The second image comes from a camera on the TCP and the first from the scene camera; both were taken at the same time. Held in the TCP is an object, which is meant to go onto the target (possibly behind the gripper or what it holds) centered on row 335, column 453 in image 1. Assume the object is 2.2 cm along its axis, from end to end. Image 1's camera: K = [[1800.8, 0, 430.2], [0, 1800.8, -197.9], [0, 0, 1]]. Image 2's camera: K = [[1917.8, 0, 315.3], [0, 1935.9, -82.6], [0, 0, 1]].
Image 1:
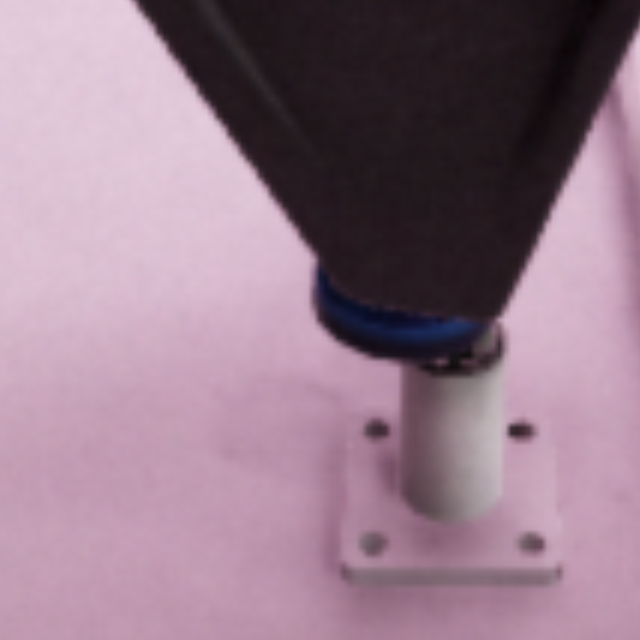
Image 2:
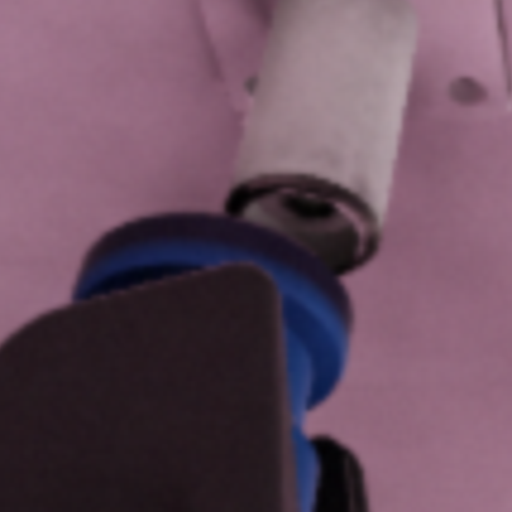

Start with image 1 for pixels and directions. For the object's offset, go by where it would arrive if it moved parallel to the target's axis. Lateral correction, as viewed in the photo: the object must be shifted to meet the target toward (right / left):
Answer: Right

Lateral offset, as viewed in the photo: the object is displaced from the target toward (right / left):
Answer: Left

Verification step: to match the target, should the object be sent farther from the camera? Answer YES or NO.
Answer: YES

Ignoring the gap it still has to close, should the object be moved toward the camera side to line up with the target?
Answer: No

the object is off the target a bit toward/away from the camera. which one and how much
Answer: toward, 0.8 mm

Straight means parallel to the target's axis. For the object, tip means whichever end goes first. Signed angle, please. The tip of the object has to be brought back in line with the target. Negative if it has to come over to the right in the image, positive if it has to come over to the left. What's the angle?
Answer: -2°

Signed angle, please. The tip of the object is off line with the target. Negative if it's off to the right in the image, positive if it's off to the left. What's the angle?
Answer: 2°
